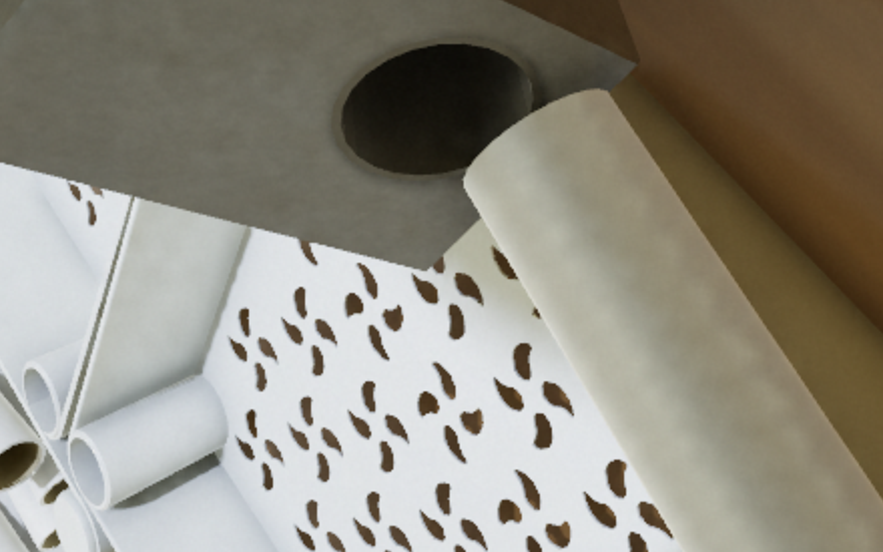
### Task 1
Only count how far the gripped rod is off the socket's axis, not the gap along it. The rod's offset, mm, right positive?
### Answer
9.0 mm

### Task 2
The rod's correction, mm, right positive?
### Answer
-9.0 mm

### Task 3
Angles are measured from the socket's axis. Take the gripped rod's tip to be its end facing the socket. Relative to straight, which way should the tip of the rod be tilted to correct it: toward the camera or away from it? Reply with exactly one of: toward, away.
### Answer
away

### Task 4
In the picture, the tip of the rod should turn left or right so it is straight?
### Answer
right

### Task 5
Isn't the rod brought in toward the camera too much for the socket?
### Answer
No

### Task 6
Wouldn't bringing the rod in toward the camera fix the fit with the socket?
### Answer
Yes

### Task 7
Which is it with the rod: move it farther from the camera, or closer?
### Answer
Move it closer to the camera, 2.6 mm.
